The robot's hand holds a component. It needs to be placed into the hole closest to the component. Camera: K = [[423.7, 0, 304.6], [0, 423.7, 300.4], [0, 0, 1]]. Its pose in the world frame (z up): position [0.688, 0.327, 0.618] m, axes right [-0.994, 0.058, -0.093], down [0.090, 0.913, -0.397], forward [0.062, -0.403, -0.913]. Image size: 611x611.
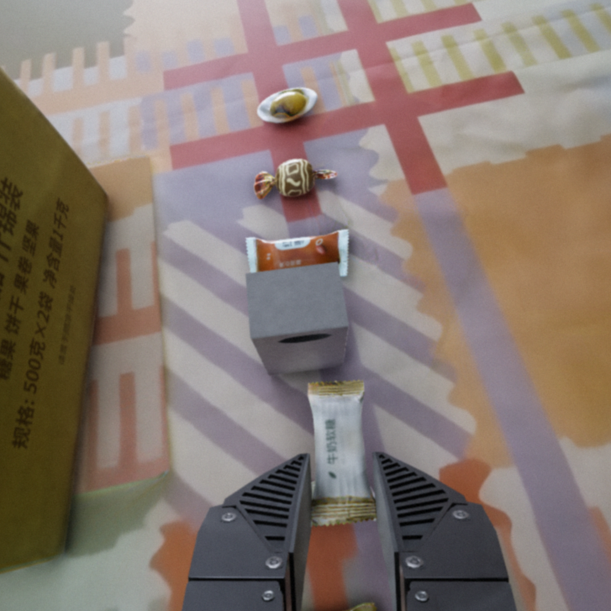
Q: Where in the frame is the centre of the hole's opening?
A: [305, 338]
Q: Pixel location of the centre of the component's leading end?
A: [335, 380]
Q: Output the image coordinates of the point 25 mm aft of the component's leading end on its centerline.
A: [339, 437]
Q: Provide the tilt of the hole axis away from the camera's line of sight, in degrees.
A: 71
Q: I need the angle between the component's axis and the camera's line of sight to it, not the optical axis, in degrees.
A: 73
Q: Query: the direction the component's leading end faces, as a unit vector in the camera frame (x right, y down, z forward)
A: [-0.03, -0.88, 0.47]
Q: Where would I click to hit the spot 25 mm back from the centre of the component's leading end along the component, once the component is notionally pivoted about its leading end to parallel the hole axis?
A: [344, 437]
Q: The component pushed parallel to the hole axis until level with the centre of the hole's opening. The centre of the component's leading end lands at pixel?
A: [329, 340]
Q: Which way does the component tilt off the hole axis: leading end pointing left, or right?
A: Right
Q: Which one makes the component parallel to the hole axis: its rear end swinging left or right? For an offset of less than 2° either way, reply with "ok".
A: Right
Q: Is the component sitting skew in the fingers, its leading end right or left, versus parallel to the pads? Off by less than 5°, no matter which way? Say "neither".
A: neither
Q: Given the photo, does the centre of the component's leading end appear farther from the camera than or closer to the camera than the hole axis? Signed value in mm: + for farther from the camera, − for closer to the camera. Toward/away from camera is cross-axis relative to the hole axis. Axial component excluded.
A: 7.8
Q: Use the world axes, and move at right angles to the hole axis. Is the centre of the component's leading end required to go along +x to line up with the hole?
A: Yes
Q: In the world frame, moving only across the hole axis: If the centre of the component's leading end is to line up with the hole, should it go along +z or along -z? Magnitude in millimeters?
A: 8.1 mm +z
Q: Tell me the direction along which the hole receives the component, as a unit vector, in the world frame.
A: [0.06, -1.00, 0.00]
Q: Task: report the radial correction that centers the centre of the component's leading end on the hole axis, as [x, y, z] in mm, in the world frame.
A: [10.7, 0.7, 8.1]
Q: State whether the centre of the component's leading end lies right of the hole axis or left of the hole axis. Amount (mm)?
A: 10.9 mm right
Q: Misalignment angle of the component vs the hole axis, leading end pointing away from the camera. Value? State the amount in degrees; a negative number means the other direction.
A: 4
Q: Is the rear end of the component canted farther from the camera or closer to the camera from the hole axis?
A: Closer
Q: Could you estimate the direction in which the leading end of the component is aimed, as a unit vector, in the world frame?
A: [-0.02, -1.00, -0.07]
